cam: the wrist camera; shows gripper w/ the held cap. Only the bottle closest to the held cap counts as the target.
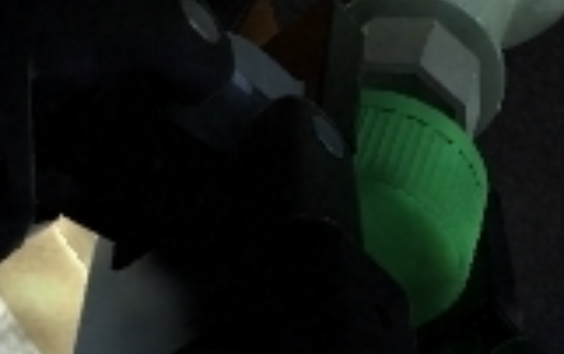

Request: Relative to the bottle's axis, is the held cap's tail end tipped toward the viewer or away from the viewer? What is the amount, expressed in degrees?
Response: away, 4.9 degrees
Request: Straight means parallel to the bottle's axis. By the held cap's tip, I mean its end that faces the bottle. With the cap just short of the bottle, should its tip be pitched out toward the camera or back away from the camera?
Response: Back away from the camera
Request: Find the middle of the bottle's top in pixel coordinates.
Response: (390, 129)
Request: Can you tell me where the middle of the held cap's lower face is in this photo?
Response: (382, 175)
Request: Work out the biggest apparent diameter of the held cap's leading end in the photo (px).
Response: 211 px
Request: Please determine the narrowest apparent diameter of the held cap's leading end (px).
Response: 159 px
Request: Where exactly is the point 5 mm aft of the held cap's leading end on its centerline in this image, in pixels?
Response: (373, 201)
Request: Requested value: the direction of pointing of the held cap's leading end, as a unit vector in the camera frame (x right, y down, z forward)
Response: [0.25, -0.60, 0.76]
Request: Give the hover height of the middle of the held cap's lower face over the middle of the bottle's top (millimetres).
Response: 10 mm
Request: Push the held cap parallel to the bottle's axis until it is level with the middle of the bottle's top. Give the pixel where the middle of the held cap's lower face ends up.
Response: (397, 132)
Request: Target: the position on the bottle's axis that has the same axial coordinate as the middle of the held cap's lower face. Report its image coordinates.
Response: (375, 171)
